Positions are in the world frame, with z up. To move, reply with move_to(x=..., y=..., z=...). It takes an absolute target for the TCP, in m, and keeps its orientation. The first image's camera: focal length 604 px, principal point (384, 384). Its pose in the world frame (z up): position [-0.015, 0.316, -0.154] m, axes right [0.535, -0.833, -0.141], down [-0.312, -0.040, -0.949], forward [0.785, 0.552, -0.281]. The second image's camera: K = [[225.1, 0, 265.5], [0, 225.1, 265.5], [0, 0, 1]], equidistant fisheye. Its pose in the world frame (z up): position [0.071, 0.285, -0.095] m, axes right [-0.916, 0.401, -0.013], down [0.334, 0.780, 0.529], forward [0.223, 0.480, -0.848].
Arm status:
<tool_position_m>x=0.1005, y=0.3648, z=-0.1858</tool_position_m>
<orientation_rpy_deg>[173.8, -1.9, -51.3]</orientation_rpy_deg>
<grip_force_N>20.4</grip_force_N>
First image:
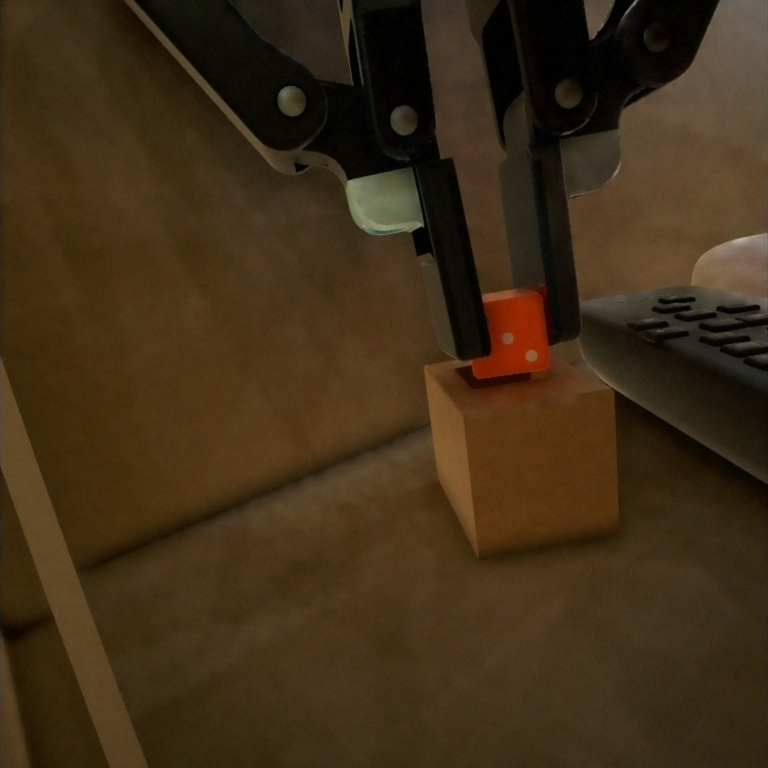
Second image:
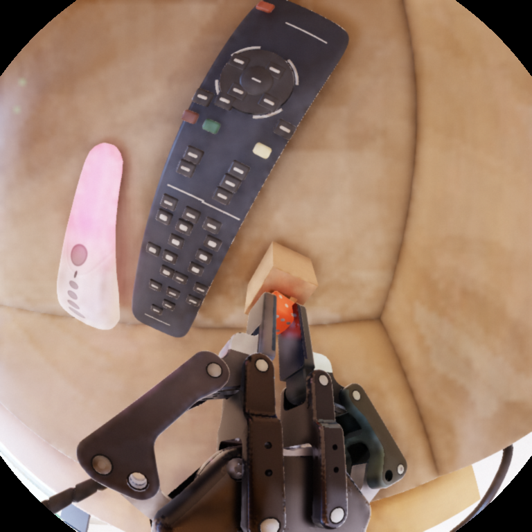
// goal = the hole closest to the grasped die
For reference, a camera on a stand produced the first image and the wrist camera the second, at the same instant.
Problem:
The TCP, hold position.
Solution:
move_to(x=0.1005, y=0.3648, z=-0.1858)

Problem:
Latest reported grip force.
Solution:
20.4 N
